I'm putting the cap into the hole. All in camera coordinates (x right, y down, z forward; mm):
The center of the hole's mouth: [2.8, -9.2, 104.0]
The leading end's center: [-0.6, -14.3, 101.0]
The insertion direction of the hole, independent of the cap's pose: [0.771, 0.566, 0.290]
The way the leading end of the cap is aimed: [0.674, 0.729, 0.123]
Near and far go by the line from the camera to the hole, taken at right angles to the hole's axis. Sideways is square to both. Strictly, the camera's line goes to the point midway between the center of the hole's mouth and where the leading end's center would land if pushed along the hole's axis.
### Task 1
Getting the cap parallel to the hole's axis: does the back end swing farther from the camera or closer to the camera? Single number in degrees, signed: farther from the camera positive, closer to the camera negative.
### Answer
-10.7
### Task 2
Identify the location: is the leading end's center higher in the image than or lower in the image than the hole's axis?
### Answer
Higher
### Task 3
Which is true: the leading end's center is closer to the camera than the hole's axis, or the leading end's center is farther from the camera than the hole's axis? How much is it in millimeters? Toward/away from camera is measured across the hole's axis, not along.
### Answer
Closer, 1 mm
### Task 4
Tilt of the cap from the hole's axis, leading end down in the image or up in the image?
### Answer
Down
